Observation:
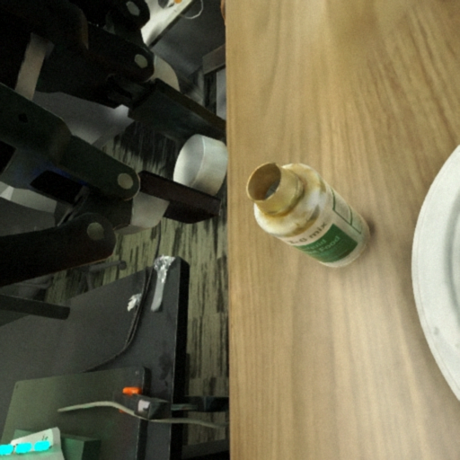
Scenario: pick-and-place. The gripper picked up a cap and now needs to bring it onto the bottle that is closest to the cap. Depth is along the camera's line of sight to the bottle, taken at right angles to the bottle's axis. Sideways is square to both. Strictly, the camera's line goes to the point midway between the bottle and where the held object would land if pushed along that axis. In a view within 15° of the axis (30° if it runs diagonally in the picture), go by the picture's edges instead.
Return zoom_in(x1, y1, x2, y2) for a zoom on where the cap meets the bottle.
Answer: zoom_in(180, 80, 360, 260)
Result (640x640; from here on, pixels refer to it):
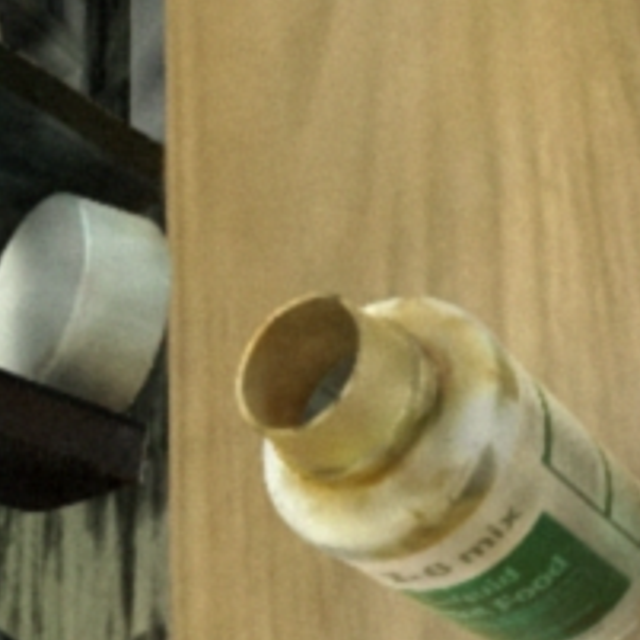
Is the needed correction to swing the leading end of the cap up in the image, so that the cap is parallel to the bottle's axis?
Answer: No
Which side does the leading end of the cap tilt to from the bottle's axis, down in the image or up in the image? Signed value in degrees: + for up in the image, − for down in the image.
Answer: 13
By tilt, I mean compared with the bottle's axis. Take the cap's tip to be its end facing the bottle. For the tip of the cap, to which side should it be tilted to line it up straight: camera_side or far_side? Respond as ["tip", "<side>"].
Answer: ["tip", "far_side"]
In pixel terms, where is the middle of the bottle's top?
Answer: (297, 362)
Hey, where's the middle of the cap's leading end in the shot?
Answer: (110, 330)
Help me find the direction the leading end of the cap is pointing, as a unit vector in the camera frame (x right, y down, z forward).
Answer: [0.82, 0.21, 0.53]
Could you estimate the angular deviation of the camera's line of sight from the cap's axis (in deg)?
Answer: 64
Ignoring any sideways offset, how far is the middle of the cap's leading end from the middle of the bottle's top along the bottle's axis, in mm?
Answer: 31.7 mm
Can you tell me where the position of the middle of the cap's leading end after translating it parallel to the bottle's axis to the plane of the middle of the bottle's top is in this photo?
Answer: (265, 430)
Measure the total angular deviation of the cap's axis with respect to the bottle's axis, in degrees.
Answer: 15
